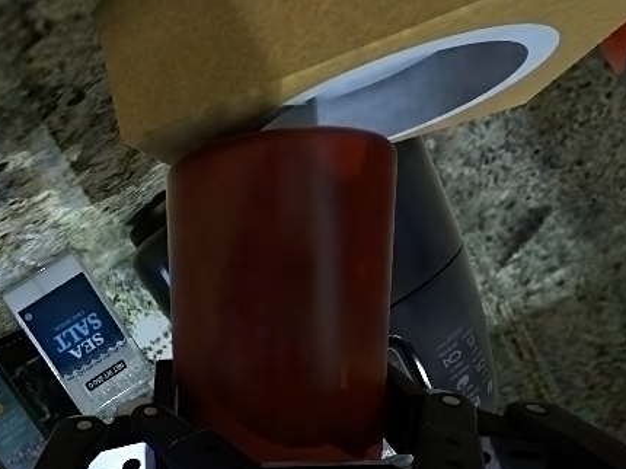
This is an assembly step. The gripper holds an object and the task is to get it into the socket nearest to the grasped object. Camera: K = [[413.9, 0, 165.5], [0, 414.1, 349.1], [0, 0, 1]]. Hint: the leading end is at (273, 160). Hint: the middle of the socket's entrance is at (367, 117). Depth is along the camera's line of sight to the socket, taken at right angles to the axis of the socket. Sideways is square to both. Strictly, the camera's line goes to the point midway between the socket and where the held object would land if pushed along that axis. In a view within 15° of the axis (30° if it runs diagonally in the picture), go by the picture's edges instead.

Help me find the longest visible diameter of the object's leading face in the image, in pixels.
222 px
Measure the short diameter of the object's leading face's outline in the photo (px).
57 px
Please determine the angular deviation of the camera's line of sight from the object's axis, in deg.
76 deg
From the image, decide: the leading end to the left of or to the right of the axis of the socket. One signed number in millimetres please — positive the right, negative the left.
-29.3
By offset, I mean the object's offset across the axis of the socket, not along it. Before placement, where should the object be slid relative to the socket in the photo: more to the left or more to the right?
It should be slid more to the right.
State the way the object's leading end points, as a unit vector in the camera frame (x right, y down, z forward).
[-0.04, -0.98, -0.17]
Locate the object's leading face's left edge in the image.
(176, 174)
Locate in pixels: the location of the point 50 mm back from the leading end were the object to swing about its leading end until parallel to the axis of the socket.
(297, 309)
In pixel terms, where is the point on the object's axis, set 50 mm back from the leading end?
(273, 312)
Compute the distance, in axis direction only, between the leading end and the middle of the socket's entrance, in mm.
5.7 mm
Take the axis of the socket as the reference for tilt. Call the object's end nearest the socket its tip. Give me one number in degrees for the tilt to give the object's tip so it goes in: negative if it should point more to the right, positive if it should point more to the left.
+9°
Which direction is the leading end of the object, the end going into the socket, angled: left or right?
right
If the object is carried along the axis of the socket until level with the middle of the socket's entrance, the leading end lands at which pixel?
(270, 142)
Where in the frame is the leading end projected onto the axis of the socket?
(369, 136)
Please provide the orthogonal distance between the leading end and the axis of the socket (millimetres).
30.3 mm
